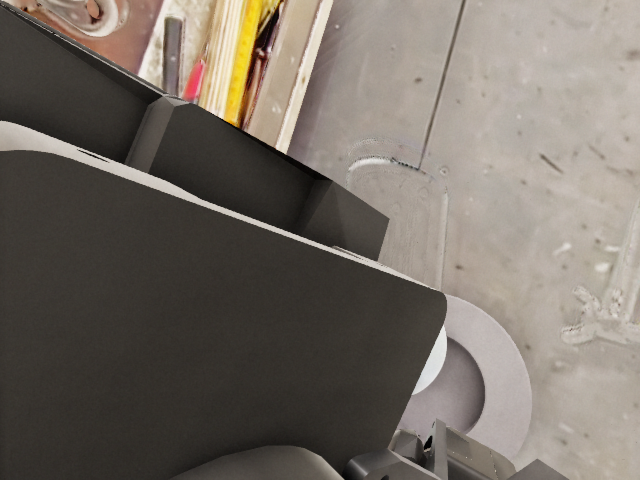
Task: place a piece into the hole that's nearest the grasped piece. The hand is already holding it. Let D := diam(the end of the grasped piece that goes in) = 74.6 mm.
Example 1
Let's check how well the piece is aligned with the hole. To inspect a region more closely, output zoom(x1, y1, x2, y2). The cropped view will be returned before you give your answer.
zoom(240, 130, 590, 480)
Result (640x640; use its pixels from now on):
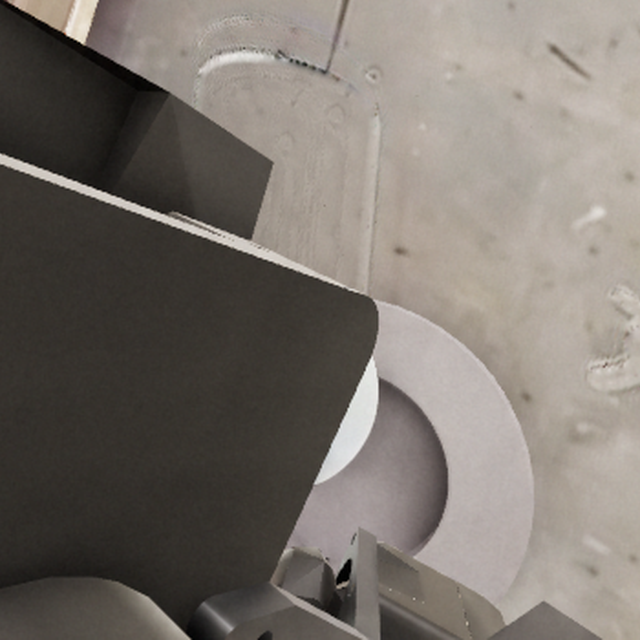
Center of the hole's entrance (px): (341, 468)
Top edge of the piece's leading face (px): (282, 291)
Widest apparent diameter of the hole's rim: 217 px
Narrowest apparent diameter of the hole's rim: 195 px
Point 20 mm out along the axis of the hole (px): (330, 475)
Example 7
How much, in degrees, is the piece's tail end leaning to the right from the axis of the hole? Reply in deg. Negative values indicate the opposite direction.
-11
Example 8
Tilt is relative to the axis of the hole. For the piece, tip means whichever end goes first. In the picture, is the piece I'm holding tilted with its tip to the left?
No
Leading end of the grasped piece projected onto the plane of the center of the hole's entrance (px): (288, 386)
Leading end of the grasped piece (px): (283, 387)
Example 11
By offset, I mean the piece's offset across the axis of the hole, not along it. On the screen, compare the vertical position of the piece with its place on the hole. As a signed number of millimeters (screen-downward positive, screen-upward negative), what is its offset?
-30 mm
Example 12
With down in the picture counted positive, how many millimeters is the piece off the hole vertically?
-30 mm
